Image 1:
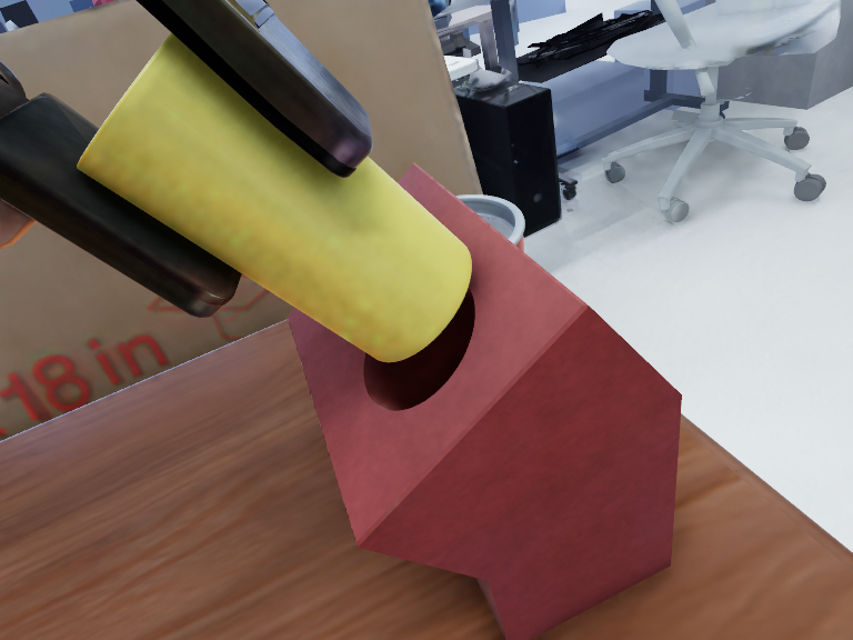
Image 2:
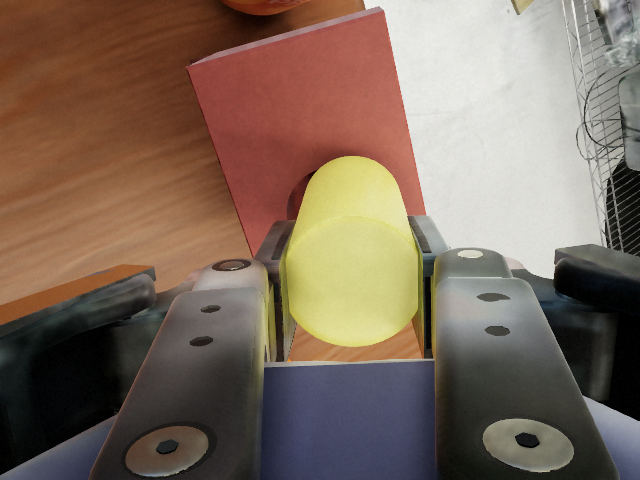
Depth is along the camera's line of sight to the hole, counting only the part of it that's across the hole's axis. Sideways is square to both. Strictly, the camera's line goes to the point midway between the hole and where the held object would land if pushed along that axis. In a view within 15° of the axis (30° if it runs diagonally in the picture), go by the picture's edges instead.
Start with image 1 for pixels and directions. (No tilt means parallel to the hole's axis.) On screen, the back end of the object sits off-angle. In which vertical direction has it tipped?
Up
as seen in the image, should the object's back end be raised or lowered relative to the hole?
it should be lowered.
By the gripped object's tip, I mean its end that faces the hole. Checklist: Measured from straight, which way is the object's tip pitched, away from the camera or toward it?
The tip is pitched 4° toward the camera.
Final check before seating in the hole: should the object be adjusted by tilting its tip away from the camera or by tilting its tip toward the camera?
It should be adjusted by tilting its tip 4° away from the camera.
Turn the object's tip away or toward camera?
away
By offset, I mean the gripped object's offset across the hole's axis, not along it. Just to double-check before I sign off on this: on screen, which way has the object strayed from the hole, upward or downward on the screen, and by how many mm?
Upward, 7.0 mm
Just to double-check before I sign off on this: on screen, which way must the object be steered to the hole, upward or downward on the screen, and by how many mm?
Downward, 7.0 mm
